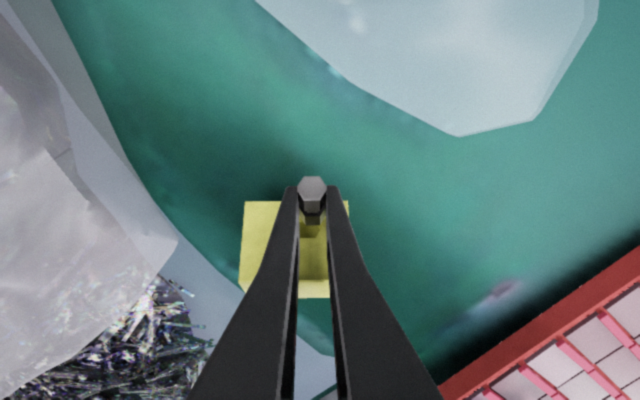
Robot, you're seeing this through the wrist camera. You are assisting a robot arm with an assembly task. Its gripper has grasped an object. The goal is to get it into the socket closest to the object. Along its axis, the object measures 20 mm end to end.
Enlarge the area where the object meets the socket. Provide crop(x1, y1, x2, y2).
crop(270, 160, 370, 260)
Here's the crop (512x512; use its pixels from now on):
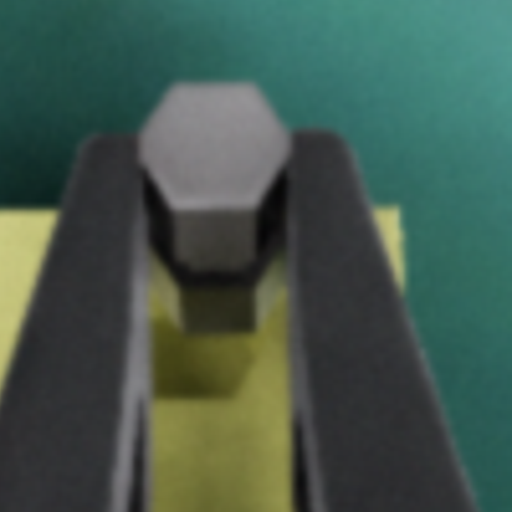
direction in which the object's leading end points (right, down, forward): [0.00, 0.46, 0.89]

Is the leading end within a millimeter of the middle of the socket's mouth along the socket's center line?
no
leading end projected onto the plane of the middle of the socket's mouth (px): x=219, y=346
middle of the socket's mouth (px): x=188, y=326
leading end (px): x=218, y=281
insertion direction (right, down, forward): [-0.01, 0.46, 0.89]

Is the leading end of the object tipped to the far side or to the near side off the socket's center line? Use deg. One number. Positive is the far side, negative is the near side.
-1
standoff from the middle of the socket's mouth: 11 mm
